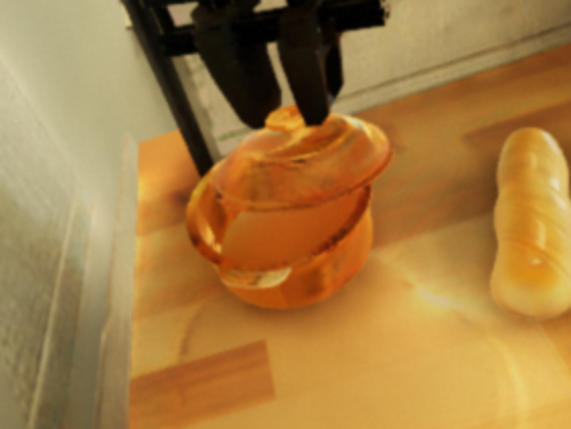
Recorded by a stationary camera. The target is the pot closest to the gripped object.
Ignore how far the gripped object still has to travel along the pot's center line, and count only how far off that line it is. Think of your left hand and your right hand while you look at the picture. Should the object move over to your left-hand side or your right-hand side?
It should move over to the left-hand side.
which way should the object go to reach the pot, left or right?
left
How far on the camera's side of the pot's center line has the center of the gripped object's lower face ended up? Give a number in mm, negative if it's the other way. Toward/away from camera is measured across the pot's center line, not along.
-0.3
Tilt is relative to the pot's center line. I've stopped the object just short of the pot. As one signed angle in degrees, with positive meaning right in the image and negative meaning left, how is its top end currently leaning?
3°
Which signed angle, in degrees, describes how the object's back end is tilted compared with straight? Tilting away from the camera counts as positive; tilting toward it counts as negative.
+14°
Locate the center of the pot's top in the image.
(276, 194)
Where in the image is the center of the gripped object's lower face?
(300, 162)
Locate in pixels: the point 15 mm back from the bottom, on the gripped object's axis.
(293, 132)
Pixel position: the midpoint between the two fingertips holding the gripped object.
(294, 114)
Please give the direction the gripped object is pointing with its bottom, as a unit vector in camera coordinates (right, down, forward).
[0.26, 0.86, 0.44]
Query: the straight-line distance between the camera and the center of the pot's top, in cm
26.1 cm
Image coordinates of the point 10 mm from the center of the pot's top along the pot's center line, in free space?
(270, 179)
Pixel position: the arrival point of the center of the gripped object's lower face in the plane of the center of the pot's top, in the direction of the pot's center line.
(307, 183)
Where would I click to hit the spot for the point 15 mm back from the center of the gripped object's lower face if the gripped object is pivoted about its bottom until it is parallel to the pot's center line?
(293, 137)
